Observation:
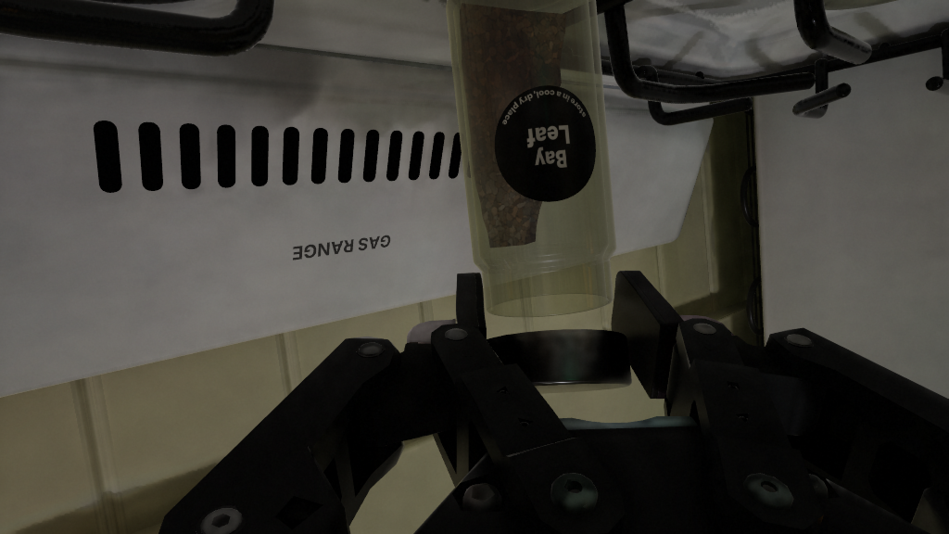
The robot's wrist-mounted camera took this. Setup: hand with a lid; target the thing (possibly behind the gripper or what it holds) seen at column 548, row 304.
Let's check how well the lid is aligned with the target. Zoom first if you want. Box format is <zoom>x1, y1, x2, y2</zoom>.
<zoom>410, 260, 670, 520</zoom>
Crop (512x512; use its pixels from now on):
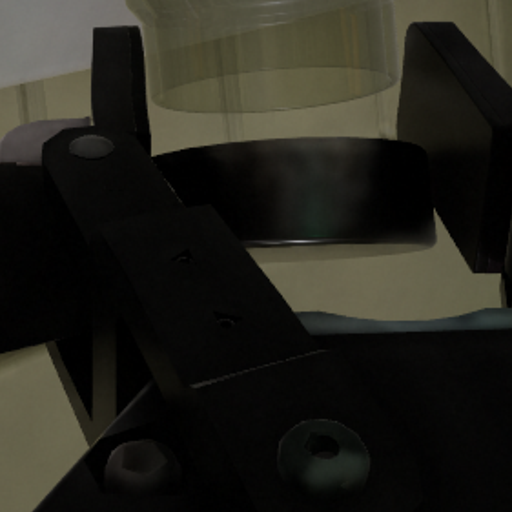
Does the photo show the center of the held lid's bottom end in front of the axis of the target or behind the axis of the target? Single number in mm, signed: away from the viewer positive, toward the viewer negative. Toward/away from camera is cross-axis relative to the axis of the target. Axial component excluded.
-4.4
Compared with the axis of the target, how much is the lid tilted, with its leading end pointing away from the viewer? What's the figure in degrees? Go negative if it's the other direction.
22
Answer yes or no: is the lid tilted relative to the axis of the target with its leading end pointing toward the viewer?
no
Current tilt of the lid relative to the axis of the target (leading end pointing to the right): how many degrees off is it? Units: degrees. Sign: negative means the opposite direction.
1
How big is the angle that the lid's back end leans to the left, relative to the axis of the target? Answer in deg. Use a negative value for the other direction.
1
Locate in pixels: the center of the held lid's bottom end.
(277, 160)
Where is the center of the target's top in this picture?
(273, 88)
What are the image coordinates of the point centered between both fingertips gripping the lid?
(265, 79)
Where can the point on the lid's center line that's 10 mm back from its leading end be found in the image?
(282, 227)
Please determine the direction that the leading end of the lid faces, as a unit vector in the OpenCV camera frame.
[-0.04, -0.96, 0.27]
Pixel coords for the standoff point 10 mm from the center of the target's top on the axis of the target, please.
(279, 152)
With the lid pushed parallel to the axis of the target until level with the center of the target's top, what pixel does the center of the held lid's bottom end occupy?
(271, 94)
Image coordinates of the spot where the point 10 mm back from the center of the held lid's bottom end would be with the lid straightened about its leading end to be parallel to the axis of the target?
(283, 224)
